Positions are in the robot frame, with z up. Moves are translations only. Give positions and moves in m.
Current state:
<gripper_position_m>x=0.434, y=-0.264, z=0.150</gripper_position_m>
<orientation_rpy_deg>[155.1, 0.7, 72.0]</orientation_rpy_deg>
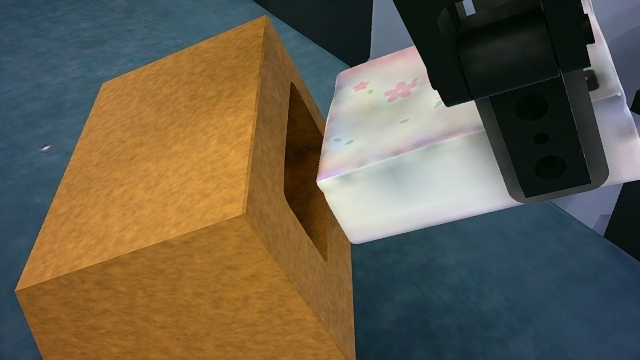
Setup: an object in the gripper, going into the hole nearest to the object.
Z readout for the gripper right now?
0.150
